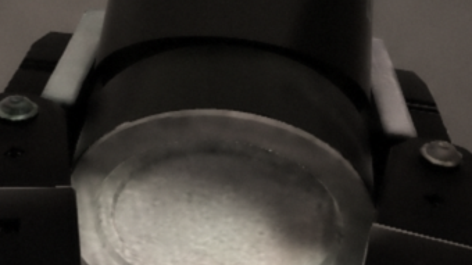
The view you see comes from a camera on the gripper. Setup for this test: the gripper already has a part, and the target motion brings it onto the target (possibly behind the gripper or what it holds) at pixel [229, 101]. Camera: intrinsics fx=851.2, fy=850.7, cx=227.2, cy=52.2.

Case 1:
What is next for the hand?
Tilt the part's rear end 24 deg away from the camera, pivoting on its leading end. Shift the part 0.5 mm away from the camera. Then guide it straight on.
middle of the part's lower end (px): (224, 157)
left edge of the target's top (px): (91, 84)
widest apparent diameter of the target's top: 276 px
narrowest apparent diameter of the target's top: 110 px
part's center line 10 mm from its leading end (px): (218, 211)
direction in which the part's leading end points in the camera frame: [0.08, -0.63, 0.78]
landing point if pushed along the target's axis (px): (231, 100)
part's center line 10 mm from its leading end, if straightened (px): (216, 226)
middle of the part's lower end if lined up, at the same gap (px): (222, 158)
